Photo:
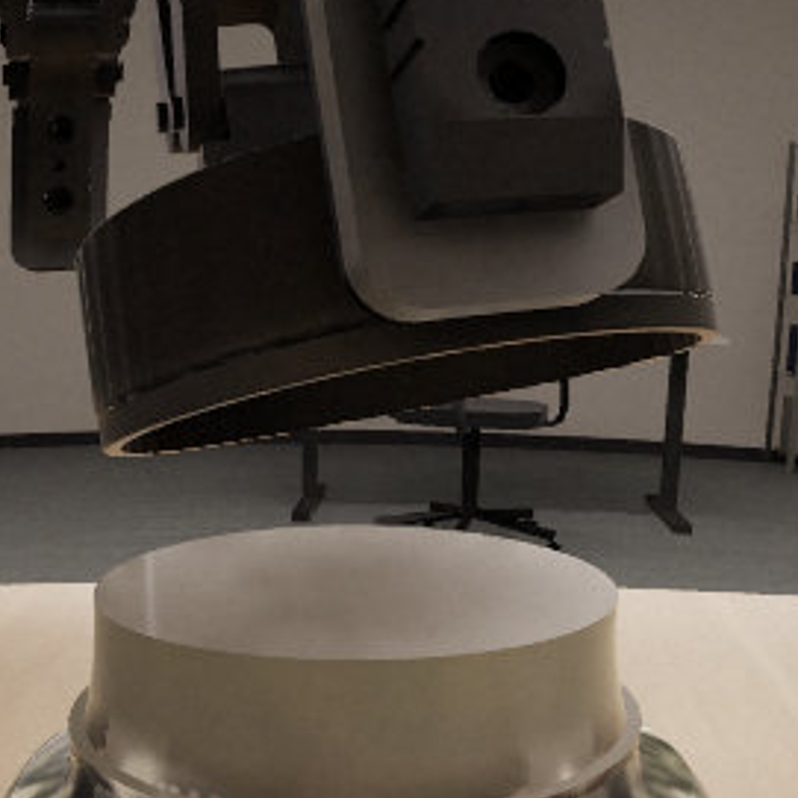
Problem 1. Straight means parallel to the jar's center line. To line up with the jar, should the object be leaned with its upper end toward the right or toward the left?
Its upper end should be leaned toward the right.
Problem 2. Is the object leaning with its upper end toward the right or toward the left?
Its upper end is leaning toward the left.
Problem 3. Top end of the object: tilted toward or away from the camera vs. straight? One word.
away
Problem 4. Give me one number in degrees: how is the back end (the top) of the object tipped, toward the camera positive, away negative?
-10°
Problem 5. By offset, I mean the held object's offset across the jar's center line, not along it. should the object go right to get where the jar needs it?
no
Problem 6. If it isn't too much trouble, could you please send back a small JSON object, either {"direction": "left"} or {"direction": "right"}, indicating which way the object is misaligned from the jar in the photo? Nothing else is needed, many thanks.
{"direction": "right"}
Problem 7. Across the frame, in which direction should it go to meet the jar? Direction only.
left
